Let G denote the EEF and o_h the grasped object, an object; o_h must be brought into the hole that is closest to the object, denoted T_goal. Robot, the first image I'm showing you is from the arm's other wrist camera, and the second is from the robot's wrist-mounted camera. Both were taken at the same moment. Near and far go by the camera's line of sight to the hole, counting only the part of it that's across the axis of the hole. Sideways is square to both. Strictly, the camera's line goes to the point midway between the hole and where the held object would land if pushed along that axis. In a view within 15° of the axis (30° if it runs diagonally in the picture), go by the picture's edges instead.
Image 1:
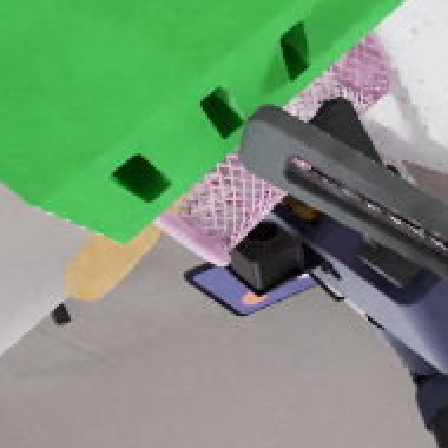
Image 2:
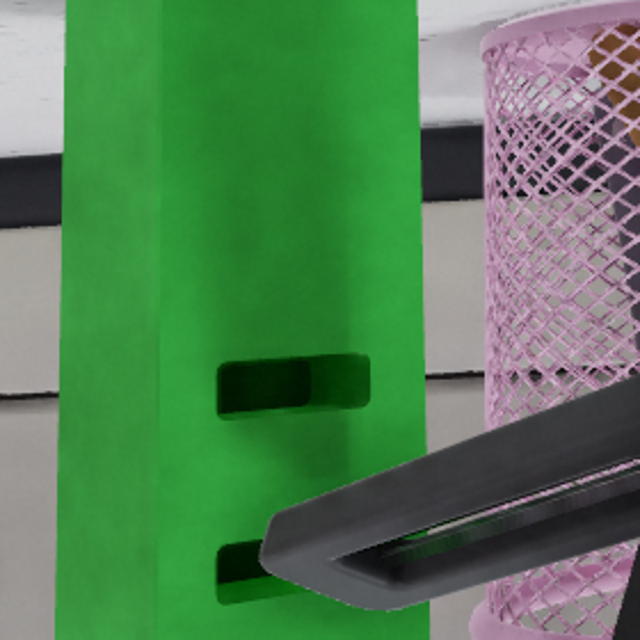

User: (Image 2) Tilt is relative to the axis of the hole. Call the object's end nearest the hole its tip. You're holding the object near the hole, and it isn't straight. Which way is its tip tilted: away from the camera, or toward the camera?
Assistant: toward
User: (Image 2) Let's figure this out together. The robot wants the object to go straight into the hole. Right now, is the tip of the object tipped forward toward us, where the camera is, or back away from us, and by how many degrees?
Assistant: Forward toward us, 3 degrees.
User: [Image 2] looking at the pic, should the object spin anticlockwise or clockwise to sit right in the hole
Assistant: anticlockwise
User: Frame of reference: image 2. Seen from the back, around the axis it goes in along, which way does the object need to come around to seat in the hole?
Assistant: Counterclockwise
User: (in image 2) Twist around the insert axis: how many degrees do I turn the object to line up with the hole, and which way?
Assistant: 26°, counterclockwise
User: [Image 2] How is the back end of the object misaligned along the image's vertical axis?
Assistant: Tilted up
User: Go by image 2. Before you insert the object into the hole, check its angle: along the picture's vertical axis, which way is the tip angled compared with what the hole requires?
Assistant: Down
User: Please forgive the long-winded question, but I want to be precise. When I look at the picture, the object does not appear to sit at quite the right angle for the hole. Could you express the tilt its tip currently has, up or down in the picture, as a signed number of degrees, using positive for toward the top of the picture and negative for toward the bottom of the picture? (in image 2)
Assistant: -15°
